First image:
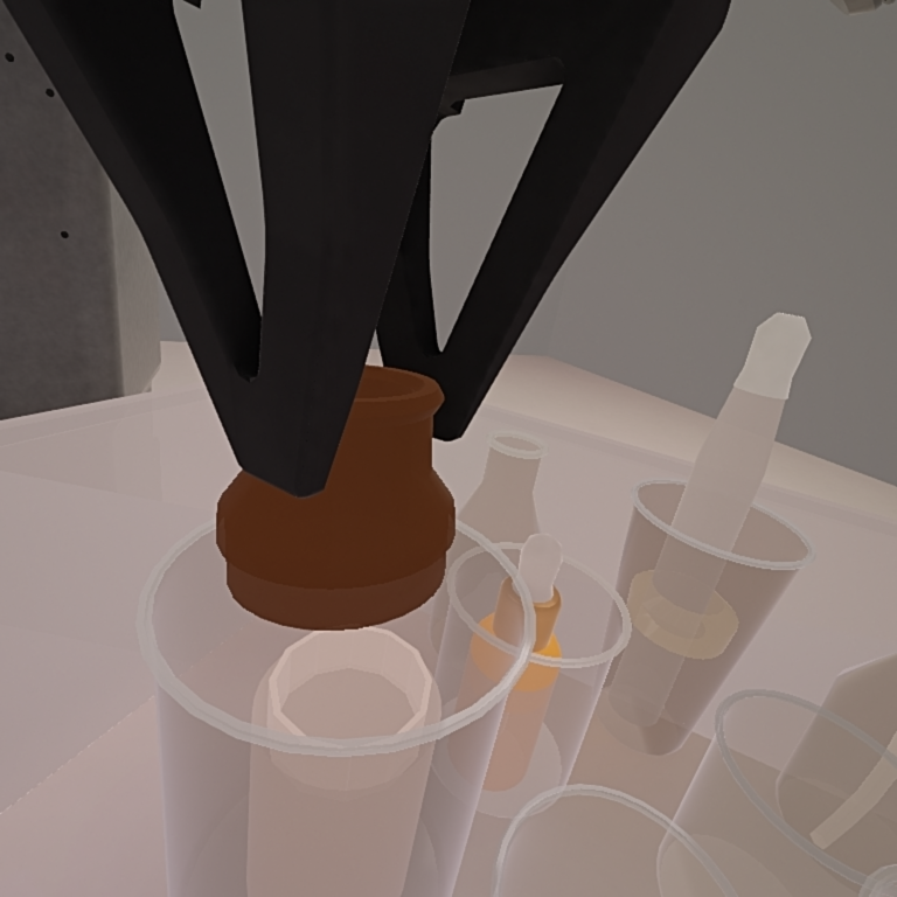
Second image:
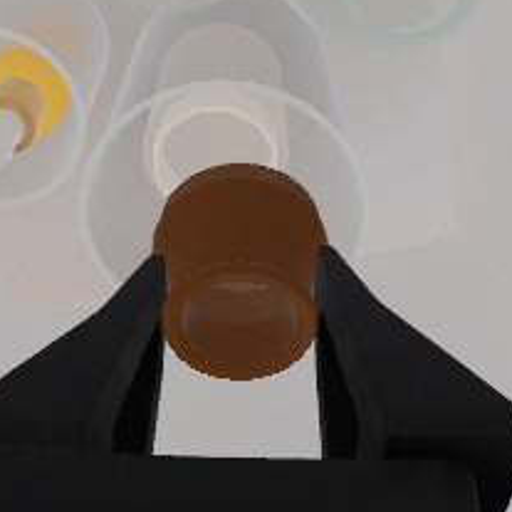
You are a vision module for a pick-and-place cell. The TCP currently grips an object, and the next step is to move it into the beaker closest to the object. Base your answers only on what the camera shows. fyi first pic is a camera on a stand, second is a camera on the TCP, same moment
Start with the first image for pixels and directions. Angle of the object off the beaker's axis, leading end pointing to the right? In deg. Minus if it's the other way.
5

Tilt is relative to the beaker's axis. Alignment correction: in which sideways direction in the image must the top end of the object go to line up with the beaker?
Right
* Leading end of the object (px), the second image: [240, 230]
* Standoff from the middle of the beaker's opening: 6 mm
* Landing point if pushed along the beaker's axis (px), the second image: [240, 218]
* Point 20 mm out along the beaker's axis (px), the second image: [221, 264]
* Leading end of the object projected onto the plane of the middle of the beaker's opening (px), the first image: [338, 587]
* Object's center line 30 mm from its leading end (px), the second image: [239, 317]

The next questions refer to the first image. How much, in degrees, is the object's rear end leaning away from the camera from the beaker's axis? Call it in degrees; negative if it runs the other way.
4
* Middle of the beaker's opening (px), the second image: [223, 218]
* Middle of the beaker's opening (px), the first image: [353, 578]
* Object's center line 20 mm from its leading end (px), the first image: [342, 459]
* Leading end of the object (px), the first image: [340, 561]
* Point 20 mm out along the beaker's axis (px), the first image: [364, 486]

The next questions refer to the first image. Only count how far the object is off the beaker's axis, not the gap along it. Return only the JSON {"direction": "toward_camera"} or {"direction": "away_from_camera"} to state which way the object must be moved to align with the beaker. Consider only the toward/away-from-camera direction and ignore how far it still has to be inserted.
{"direction": "away_from_camera"}

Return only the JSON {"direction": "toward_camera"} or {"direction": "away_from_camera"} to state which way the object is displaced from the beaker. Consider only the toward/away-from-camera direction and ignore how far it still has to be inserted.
{"direction": "toward_camera"}

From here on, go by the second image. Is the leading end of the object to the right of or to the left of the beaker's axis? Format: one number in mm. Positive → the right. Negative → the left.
4

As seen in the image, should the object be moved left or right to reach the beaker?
Left
